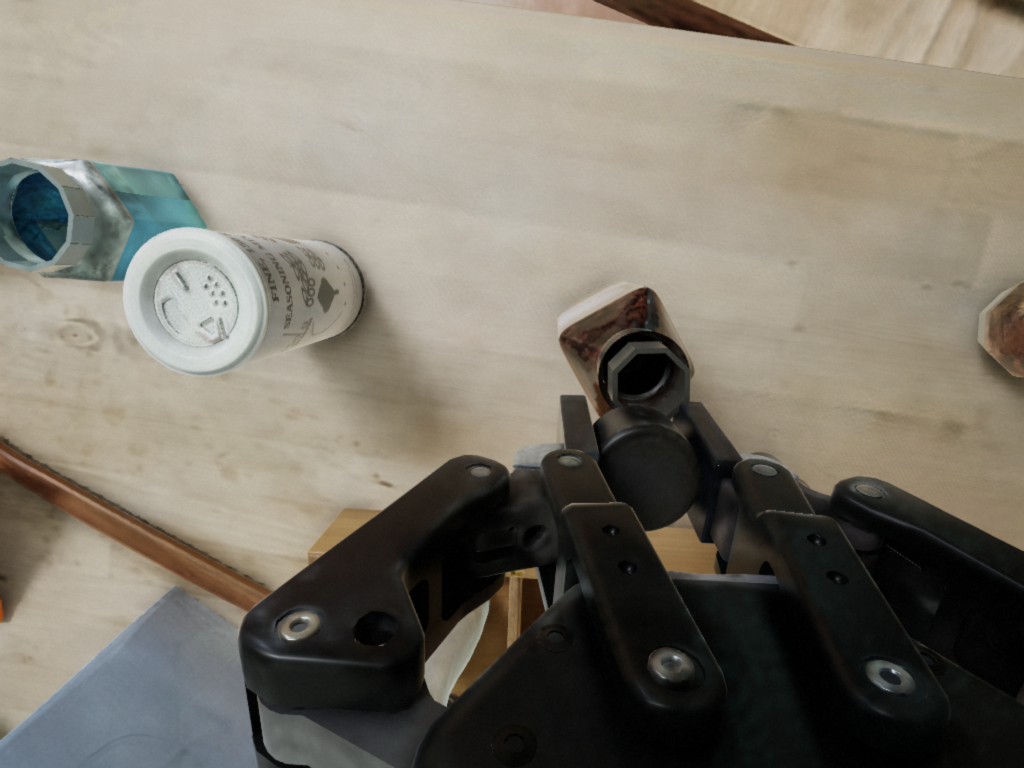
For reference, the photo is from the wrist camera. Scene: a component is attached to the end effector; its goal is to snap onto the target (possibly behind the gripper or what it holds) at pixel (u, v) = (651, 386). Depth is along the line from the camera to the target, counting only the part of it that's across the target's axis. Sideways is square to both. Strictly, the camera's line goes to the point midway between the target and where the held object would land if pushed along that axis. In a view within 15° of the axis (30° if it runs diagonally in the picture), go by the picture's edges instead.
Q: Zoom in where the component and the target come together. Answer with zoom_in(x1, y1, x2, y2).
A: zoom_in(470, 330, 770, 630)
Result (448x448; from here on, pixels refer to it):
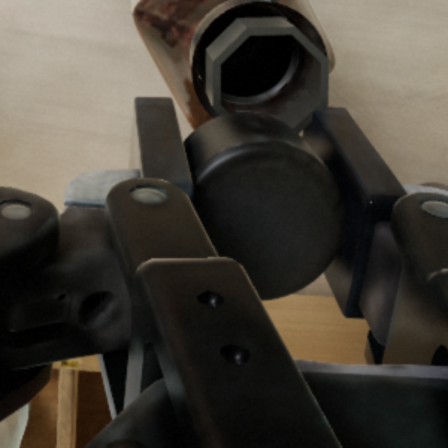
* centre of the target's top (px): (270, 83)
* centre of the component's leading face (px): (241, 183)

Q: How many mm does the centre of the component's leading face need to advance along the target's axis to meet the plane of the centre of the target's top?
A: Hard to tell when looking along the axis: roughly 0 to 12 mm. A look from the side would help.
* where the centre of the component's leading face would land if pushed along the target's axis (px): (237, 174)

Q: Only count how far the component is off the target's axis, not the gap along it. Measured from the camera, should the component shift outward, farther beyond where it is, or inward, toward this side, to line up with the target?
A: Inward

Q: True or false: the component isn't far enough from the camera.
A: False

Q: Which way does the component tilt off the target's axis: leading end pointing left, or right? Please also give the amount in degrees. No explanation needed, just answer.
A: left, 1°

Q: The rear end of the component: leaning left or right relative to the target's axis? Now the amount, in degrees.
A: right, 1°

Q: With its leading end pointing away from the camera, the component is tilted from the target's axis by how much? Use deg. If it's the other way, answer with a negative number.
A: -4

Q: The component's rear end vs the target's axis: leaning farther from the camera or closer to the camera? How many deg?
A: farther, 4°
